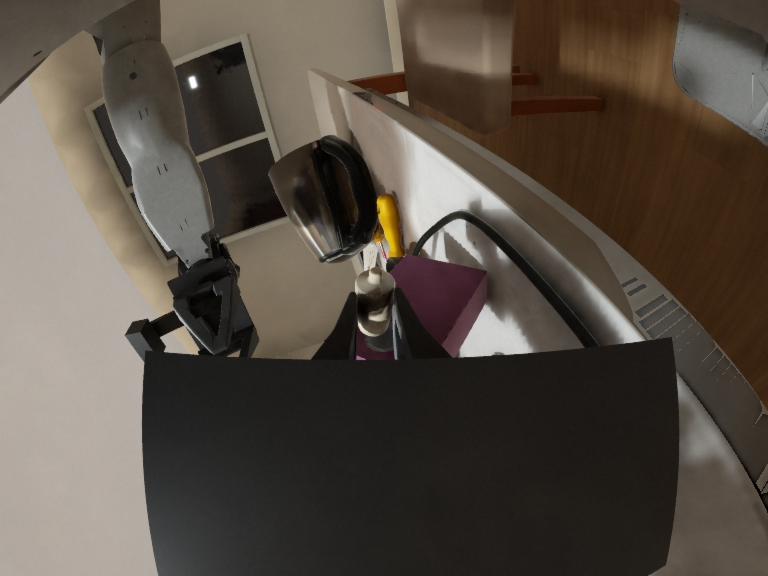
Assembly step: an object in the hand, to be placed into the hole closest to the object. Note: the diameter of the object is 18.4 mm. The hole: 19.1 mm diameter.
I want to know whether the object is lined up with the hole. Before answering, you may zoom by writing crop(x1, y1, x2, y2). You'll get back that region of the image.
crop(310, 230, 440, 360)
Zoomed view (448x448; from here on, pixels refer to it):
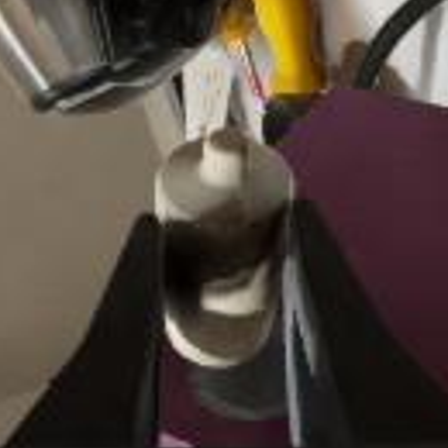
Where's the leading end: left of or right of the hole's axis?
left
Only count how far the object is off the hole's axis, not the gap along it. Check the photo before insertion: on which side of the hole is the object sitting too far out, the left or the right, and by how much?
The left, 5 mm
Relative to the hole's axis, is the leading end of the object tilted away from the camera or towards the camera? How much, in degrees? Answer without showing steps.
away, 10 degrees
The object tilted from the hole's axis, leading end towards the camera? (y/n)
no
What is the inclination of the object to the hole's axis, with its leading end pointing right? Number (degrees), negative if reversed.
-11
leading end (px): [217, 328]
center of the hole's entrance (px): [261, 363]
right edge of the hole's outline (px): [320, 348]
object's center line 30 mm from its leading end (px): [225, 189]
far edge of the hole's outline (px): [250, 323]
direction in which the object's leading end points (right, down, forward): [-0.06, 0.70, 0.71]
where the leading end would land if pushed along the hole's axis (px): [228, 368]
